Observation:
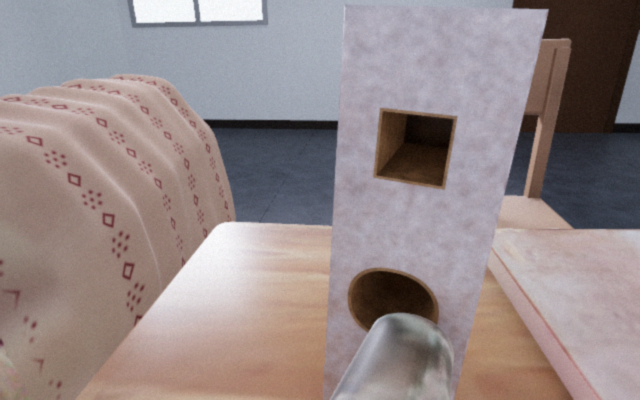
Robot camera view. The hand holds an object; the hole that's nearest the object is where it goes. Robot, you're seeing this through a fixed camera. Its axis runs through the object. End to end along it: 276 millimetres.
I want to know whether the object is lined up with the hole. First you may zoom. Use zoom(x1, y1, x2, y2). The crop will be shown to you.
zoom(260, 160, 500, 400)
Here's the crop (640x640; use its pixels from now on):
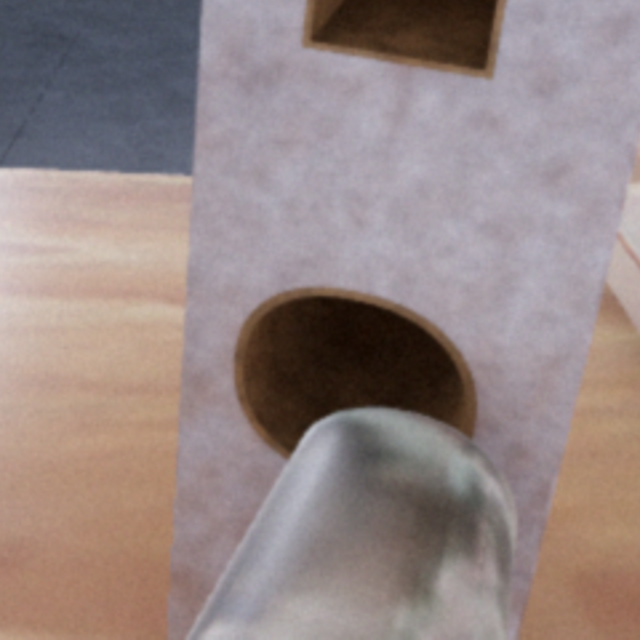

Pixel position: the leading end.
(405, 488)

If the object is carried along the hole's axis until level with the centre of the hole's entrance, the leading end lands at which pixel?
(430, 396)

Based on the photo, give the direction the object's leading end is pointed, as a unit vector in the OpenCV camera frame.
[0.40, -0.34, 0.85]

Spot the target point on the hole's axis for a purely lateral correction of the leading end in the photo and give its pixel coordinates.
(316, 479)

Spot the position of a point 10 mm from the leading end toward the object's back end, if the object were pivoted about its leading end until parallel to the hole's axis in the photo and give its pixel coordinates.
(386, 558)

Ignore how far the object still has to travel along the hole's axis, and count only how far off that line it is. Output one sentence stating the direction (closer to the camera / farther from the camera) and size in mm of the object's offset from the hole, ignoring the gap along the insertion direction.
The object is 3.5 mm closer to the camera.

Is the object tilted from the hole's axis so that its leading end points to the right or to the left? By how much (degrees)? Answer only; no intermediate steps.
2° right

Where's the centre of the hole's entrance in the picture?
(350, 391)
